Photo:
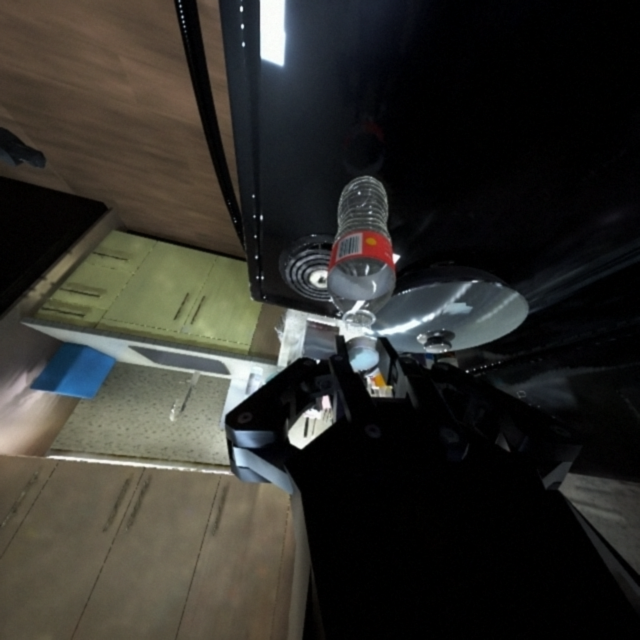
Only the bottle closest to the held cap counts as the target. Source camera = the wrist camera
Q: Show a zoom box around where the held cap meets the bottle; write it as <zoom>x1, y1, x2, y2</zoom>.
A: <zoom>320, 300, 420, 400</zoom>
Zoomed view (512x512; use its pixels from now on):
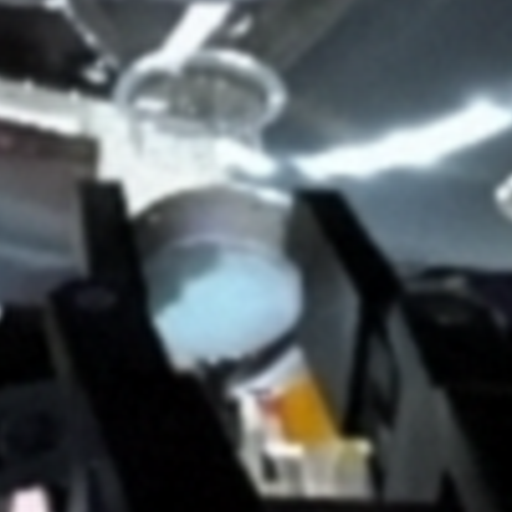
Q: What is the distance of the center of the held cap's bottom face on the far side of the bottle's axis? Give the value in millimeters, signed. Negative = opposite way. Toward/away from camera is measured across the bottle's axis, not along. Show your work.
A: Leading end at [204, 249], bottle at [195, 150]
Gap along the axis ≈ 18.7 mm
Pushed straight on, it lands at [205, 143]
Its miss has a component of 6.9 px towards the camera
Scale that way ≈ 2.78 px/mm
Offset = 6.9 / 2.78 = 2.5 mm
=> -2.5
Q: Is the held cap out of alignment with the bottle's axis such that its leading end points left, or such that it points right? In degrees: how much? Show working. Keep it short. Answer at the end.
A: Leading end at [204, 249]
10 mm back along its center line: [213, 298]
If it were straight, that would be at [203, 311]
The difference has a component of 9.3 px right
At about 6.78 px/mm, that's 9.3 / 6.78 = 1.4 mm
Its rear end leans asin(1.4 / 10) = 8° that way, so its leading end points left
=> 8° left
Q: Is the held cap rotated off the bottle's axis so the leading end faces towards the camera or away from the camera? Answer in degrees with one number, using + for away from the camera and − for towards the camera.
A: 21
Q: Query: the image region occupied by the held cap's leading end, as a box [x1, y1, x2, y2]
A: [114, 184, 296, 308]
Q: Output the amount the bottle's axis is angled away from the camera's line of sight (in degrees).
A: 63
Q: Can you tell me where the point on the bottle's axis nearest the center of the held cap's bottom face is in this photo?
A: [193, 255]
